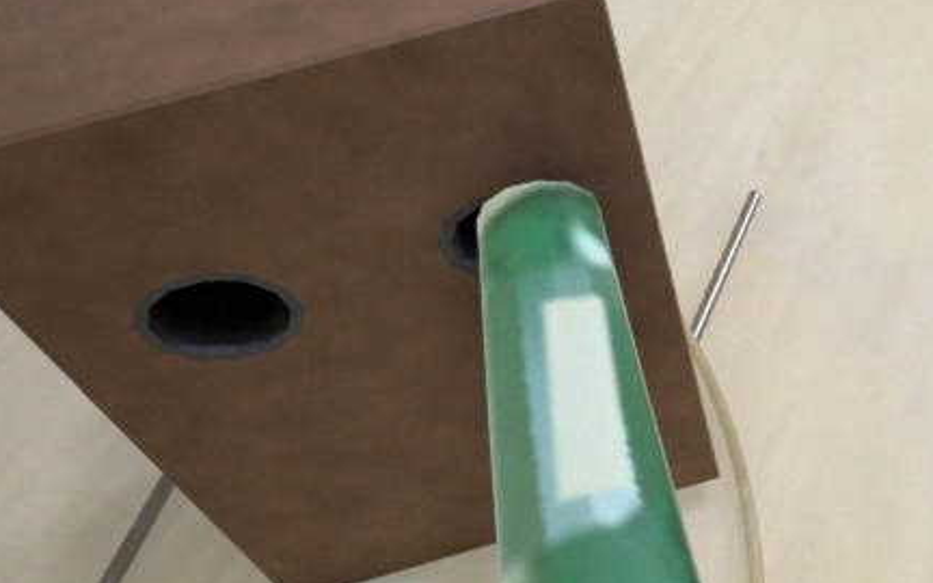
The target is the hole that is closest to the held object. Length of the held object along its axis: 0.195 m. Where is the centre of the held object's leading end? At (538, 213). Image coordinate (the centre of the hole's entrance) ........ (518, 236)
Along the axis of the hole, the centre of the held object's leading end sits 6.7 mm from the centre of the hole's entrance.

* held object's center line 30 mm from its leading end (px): (595, 524)
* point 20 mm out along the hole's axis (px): (543, 391)
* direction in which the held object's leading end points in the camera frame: [-0.22, -0.75, 0.62]
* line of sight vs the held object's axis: 49°
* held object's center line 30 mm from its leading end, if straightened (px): (592, 499)
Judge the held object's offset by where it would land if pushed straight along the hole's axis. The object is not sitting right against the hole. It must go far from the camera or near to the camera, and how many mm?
Far from the camera, by 8.5 mm.
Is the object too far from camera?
No
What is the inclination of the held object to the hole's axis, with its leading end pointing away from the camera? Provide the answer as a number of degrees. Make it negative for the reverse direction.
-7
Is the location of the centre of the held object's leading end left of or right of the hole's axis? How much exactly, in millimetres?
right, 2.3 mm
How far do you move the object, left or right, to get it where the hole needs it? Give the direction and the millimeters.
2.3 mm left
